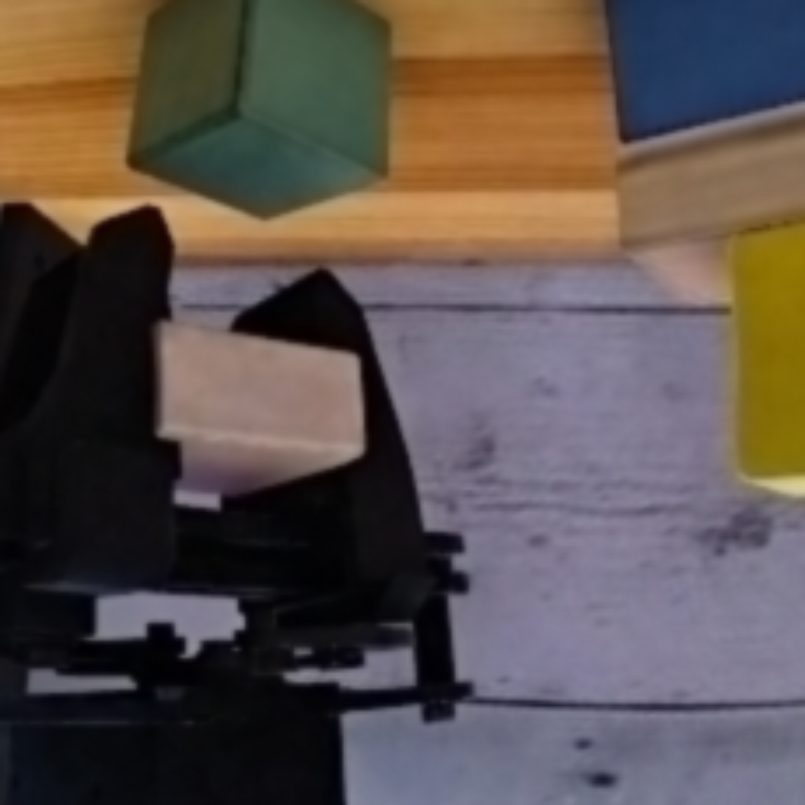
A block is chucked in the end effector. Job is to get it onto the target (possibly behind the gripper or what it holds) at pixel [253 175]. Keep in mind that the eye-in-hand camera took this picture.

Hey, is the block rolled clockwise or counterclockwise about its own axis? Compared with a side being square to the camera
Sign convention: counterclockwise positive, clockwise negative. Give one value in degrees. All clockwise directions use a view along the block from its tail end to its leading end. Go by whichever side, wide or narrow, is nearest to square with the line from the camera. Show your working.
Across its leading end, its midline runs from x=115, y=354 to x=302, y=383
Square to the camera, that would run from x=108, y=372 to x=318, y=367
So it's rolled about 28° clockwise
So: -28
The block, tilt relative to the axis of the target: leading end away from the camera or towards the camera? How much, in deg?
Away, 9°
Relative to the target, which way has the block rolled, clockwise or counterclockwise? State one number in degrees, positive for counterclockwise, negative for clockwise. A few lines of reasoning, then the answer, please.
Across its leading end, its midline runs from x=115, y=354 to x=302, y=383
Matched to the target, that would run from x=124, y=347 to x=290, y=389
So it's rolled about 11° counterclockwise
So: +11
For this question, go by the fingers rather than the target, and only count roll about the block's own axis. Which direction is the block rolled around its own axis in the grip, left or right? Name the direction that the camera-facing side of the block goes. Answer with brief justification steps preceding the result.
Across its leading end, its midline runs from x=115, y=354 to x=302, y=383
Square in the fingers, that would run from x=123, y=348 to x=292, y=388
So it's rolled about 9° left
So: Left
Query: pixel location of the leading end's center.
x=213, y=370
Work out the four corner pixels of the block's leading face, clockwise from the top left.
x=78, y=386, x=160, y=314, x=360, y=350, x=252, y=411
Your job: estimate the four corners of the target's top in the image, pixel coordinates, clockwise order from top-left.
x=119, y=168, x=238, y=110, x=392, y=184, x=264, y=224
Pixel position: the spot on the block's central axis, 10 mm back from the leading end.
x=214, y=438
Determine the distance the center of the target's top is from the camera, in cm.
13.7 cm
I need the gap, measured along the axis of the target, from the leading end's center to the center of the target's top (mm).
30.5 mm
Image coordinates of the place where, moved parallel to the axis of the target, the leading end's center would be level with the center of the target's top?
x=234, y=172
